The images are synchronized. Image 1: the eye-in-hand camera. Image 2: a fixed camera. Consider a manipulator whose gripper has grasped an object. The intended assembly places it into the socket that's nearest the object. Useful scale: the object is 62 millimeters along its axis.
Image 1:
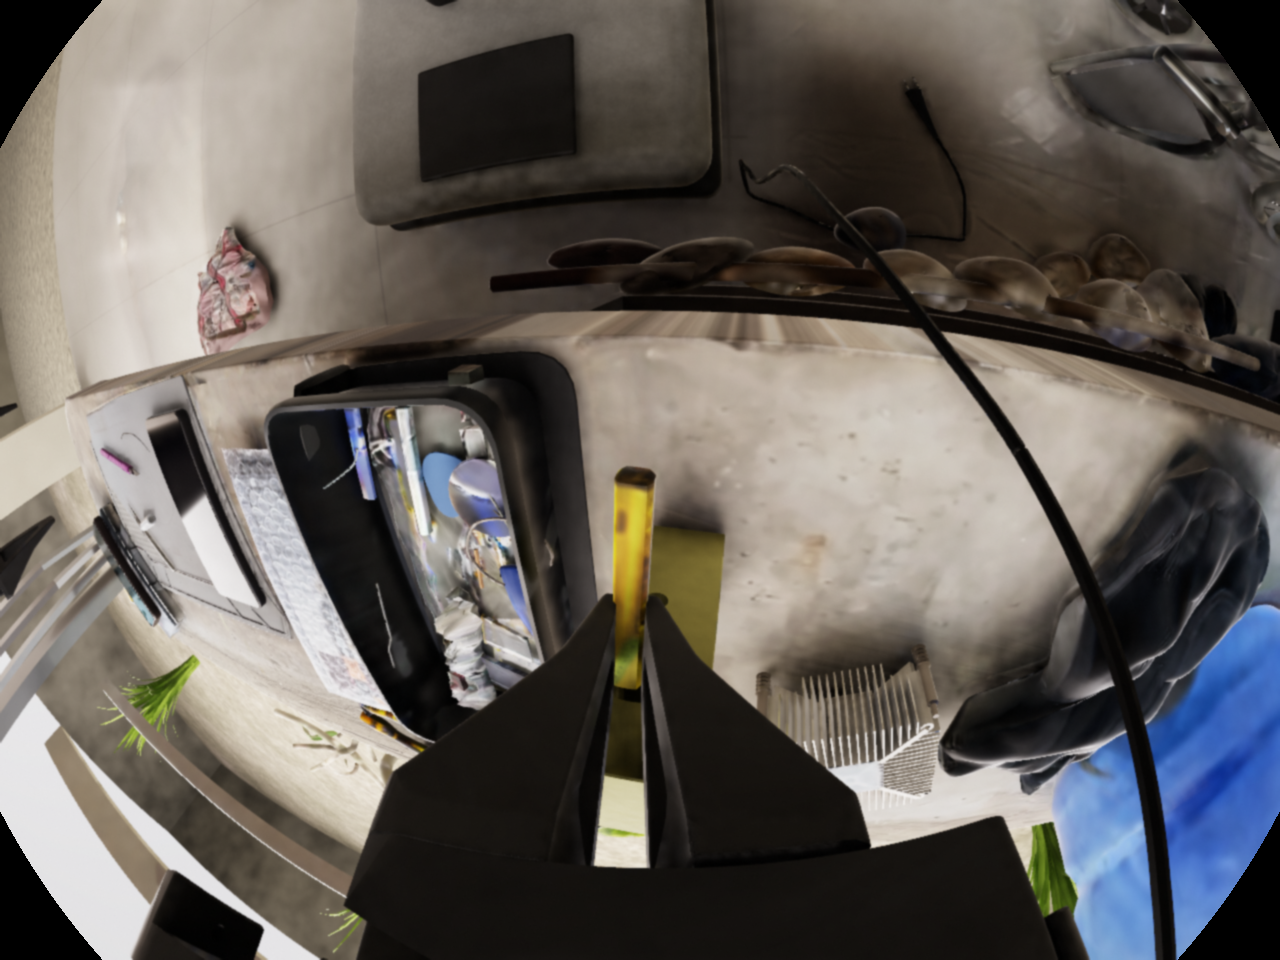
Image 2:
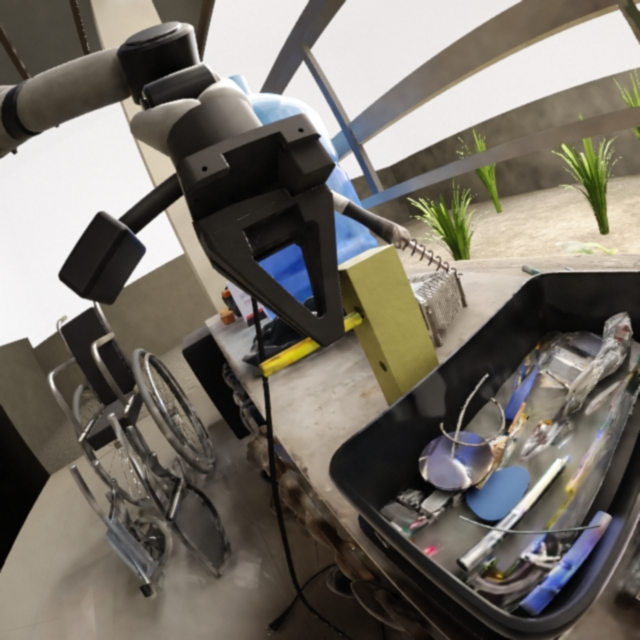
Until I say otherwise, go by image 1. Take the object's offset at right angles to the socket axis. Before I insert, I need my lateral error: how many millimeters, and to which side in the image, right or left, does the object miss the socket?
1.6 mm, left

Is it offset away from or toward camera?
Away

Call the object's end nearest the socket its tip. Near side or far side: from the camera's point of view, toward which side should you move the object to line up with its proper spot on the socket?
Near side

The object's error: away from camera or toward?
Away from the camera.
